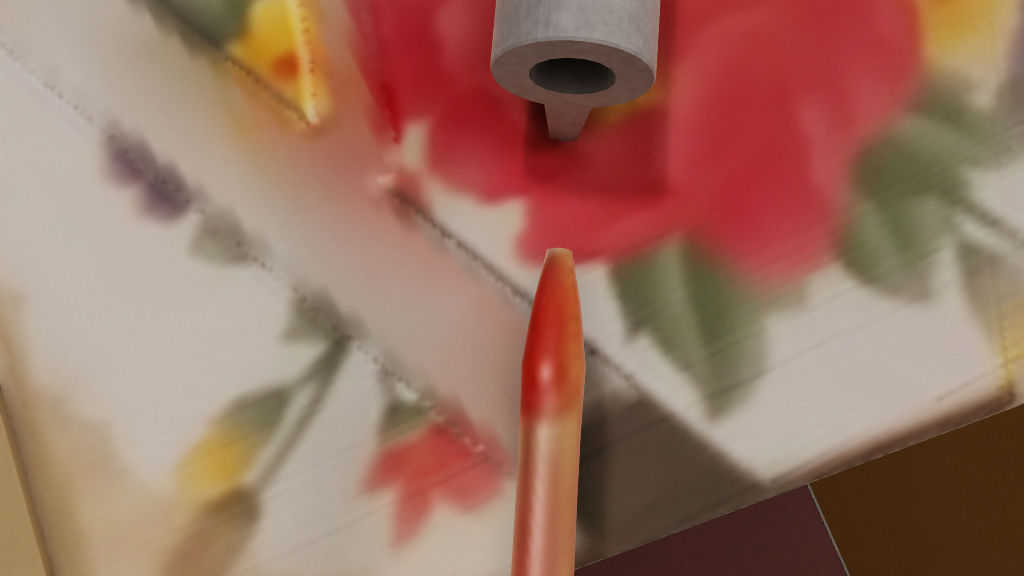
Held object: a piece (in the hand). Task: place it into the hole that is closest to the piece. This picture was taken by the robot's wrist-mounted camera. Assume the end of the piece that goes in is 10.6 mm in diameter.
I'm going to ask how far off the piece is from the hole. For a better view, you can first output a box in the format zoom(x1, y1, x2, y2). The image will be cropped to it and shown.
zoom(340, 0, 860, 520)
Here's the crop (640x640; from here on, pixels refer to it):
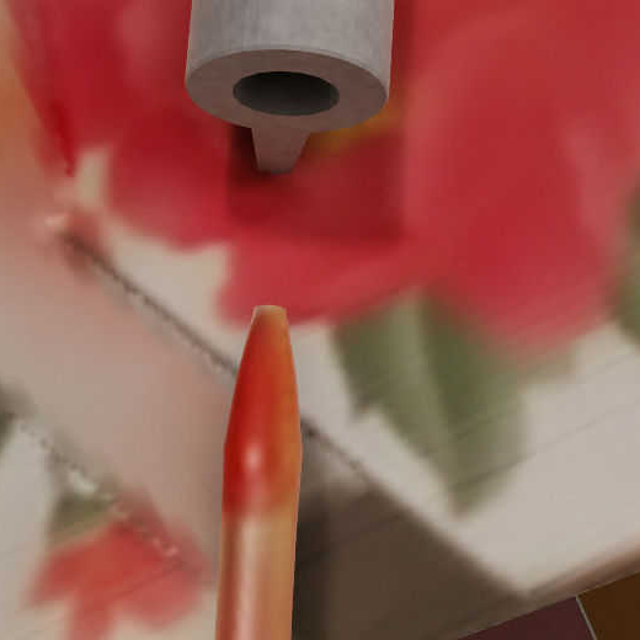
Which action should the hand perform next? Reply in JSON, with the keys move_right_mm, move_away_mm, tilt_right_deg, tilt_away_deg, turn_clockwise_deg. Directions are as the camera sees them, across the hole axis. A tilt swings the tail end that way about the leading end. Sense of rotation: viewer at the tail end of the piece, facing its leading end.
{"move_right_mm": 0.0, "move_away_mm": 2.7, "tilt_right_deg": -1, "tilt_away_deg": 2, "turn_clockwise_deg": 0}
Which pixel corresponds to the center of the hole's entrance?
(286, 94)
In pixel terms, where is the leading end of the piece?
(270, 309)
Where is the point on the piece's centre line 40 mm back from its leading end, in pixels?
(254, 605)
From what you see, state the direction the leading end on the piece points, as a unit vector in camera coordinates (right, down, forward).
[0.06, -0.97, 0.23]
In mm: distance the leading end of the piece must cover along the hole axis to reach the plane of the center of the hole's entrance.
32.8 mm
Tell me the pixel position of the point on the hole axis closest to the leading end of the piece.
(269, 313)
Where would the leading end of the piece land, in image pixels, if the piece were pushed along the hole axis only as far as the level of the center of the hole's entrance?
(286, 87)
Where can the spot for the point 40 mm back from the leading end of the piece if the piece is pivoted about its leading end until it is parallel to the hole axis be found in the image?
(247, 604)
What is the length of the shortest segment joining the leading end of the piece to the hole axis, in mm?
2.7 mm
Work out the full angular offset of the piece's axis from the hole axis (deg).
3°
